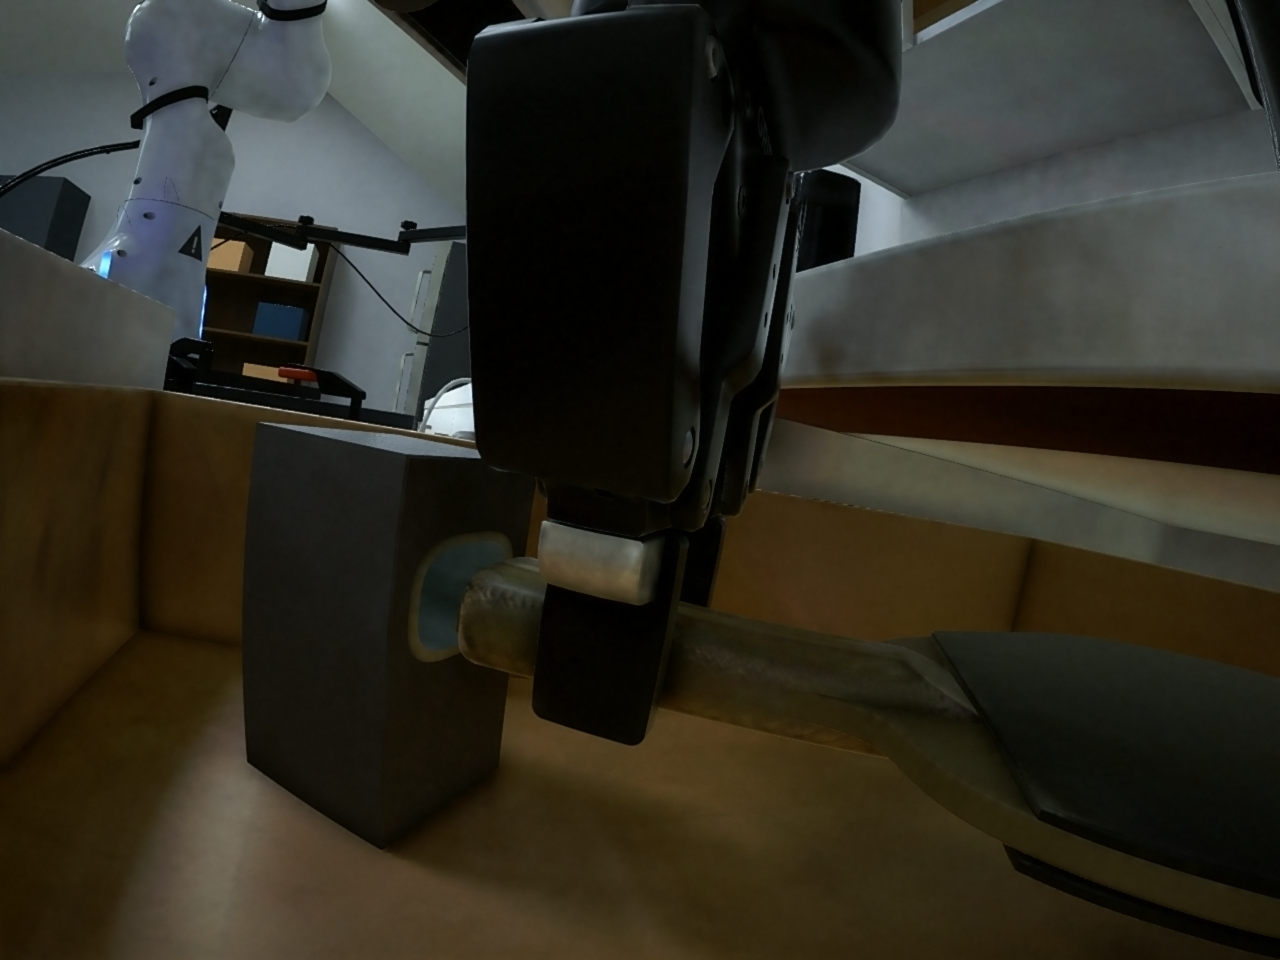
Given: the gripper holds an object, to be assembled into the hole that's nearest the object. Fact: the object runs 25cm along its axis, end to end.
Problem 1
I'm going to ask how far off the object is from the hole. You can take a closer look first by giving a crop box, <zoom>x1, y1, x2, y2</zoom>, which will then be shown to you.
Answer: <zoom>320, 180, 1100, 960</zoom>
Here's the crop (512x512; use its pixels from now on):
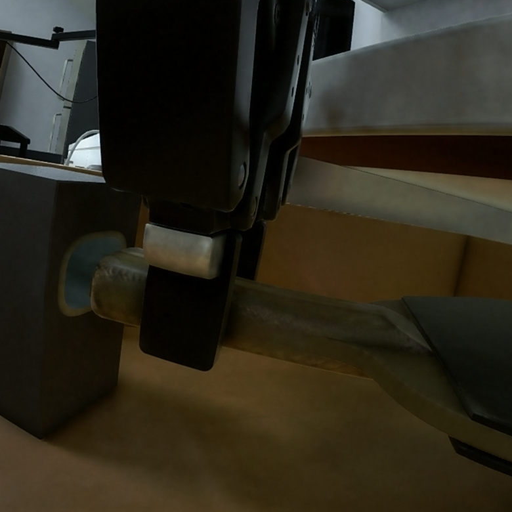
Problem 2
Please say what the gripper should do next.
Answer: It's lined up and straight, so guide it straight in.
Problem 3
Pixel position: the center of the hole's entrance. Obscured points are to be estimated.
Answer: (96, 271)
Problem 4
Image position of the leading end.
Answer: (115, 278)
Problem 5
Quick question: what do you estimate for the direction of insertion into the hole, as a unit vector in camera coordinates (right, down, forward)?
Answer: [-0.93, -0.18, 0.31]
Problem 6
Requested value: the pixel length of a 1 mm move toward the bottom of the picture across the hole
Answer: 2.9
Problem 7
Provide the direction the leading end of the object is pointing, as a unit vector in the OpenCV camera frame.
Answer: [-0.94, -0.17, 0.30]
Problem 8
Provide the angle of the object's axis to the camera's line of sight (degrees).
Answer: 61.9
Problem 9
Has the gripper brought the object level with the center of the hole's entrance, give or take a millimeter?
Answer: No
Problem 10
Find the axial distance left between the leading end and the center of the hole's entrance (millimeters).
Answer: 8.0
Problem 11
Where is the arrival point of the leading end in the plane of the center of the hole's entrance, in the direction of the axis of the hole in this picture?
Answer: (95, 272)
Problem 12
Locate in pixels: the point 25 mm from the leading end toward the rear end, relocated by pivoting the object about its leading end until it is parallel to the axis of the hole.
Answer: (182, 298)
